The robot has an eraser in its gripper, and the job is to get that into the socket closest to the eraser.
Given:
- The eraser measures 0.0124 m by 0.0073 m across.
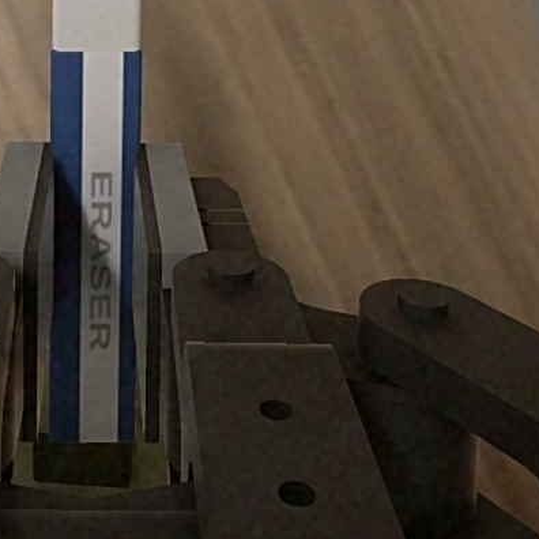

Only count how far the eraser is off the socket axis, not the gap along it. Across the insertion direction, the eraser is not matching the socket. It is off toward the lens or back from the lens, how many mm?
Back from the lens, 2 mm.

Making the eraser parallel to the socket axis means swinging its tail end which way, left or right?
Right

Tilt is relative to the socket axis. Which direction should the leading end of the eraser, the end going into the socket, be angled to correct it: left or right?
left

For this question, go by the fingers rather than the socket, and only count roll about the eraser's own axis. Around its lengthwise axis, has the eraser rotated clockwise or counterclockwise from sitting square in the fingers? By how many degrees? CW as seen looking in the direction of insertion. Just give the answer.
1 degree counterclockwise

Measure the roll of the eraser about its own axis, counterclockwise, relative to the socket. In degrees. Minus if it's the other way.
-2

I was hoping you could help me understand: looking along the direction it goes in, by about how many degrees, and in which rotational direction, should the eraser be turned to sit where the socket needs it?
2° counterclockwise
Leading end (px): [91, 427]
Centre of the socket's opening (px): [86, 459]
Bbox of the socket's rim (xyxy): [32, 432, 142, 489]
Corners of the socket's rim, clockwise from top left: [33, 432], [135, 439], [142, 489], [32, 482]
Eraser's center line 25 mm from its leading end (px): [93, 266]
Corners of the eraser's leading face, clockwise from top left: [49, 411], [132, 411], [135, 444], [48, 444]
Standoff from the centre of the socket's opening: 4 mm
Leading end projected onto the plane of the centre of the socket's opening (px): [88, 451]
